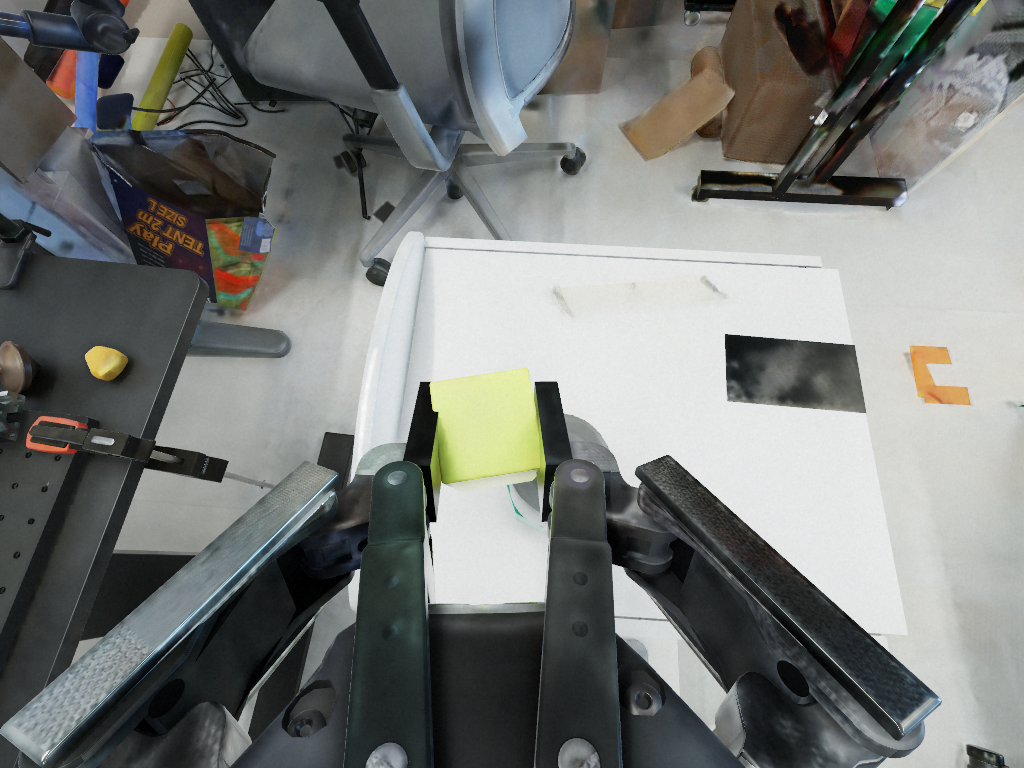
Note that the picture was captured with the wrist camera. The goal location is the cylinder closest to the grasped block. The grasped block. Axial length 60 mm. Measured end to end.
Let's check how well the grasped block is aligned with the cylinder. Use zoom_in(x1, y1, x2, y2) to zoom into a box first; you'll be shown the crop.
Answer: zoom_in(210, 270, 610, 670)
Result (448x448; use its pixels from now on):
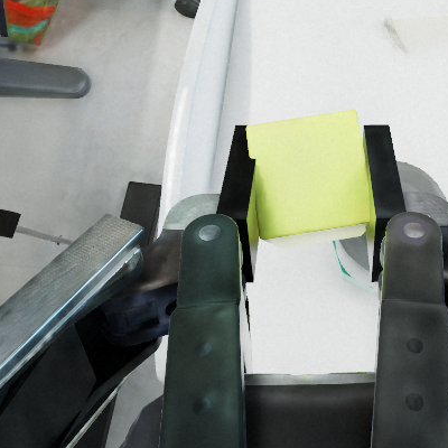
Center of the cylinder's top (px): [391, 218]
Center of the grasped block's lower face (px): [315, 201]
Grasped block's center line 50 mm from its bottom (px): [310, 178]
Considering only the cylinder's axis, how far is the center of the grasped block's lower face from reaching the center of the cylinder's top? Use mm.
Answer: Can't tell exactly from nearly end-on: roughly 0 to 20 mm. A look from the side would settle it.
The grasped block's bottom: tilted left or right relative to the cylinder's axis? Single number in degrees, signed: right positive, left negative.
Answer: -1
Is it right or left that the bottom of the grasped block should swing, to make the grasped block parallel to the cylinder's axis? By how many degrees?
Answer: Right, 1°
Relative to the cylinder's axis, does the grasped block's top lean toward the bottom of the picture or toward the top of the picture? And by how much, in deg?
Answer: Down, 5°
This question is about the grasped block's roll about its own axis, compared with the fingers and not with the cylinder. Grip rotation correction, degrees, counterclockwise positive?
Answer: -8°
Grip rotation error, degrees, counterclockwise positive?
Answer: +8°
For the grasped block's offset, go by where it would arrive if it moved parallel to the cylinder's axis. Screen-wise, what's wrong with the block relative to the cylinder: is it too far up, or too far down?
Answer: It's too far up on the screen.
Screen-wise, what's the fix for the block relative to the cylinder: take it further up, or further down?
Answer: Take it further down on the screen.
